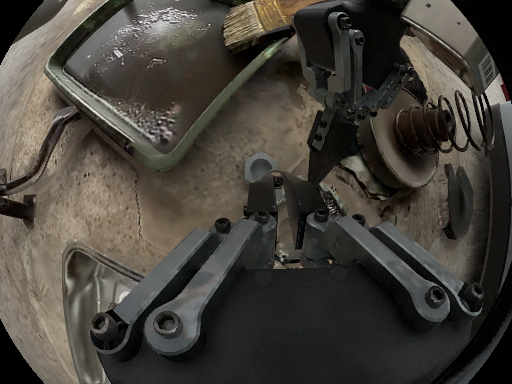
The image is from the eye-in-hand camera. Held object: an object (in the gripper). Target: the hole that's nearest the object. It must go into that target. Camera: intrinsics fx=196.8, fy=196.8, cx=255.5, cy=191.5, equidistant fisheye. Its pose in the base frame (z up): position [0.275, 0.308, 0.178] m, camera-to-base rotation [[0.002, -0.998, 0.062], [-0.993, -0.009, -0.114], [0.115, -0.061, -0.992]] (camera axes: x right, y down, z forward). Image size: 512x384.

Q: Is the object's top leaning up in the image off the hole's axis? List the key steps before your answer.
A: Lower end at [275, 178]
10 mm back along its center line: [277, 183]
If it were straight, that would be at [278, 177]
The difference has a component of 6.1 px down in the image
At about 1.5 px/mm, that's 6.1 / 1.5 = 4.1 mm
Its top leans asin(4.1 / 10) = 24° that way, so its lower end points up in the image
Final answer: no
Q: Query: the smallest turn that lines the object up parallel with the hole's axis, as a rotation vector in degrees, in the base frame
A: [2, 24, 0]
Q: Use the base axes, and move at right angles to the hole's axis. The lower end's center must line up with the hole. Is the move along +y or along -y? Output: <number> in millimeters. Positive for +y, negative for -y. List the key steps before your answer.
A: Move right ≈ -6.6 mm, along [0.00, -1.00, 0.00]
Move down in the image ≈ -10.6 mm, along [-1.00, 0.00, 0.00]
y: -6.6 × -1.0 + -10.6 × 0.0 = 6.6 mm
Final answer: 6.6
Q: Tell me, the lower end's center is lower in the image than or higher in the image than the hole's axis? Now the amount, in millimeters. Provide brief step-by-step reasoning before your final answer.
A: Lower end at [275, 178], hole at [261, 169]
Gap along the axis ≈ 22.6 mm
Pushed straight in, it lands at [269, 182]
Its miss has a component of 12.7 px down in the image
Scale that way ≈ 1.2 px/mm
Offset = 12.7 / 1.2 = 10.6 mm
Final answer: 10.6 mm lower
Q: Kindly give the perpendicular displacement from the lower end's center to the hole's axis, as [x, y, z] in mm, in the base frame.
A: [10.5, 6.7, 0.0]
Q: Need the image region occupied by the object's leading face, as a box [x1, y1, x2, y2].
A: [264, 169, 285, 188]
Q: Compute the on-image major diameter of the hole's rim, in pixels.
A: 23
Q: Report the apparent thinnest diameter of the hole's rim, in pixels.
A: 22
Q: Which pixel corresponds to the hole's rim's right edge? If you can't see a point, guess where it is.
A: [272, 169]
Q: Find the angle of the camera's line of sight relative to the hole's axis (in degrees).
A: 13
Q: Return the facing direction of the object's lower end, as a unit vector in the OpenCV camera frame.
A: [-0.06, -0.35, 0.94]
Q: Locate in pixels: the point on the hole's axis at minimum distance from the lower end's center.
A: [265, 164]
